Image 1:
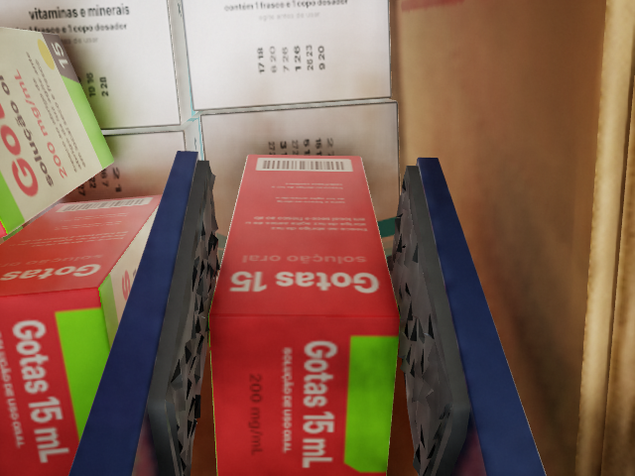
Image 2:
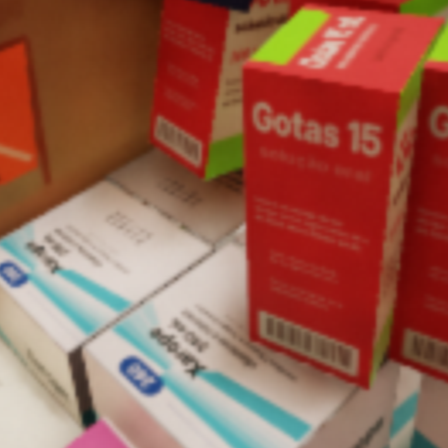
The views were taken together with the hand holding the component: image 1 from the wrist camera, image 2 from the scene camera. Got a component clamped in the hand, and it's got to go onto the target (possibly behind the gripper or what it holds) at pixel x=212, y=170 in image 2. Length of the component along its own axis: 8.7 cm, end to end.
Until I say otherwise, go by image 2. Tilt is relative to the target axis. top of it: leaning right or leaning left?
right
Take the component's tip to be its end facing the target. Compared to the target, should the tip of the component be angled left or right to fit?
Right.
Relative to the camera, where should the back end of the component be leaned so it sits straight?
Toward the camera
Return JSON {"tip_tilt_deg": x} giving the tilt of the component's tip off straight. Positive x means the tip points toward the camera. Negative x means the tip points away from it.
{"tip_tilt_deg": 4.5}
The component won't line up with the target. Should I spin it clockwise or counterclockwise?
Spin it 4.2° counterclockwise.
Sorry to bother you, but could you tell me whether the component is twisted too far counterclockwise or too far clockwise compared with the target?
Clockwise
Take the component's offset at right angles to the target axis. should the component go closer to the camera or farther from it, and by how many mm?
farther from the camera, 1.4 mm
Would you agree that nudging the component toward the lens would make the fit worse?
Yes
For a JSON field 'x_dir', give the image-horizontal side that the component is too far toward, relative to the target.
right
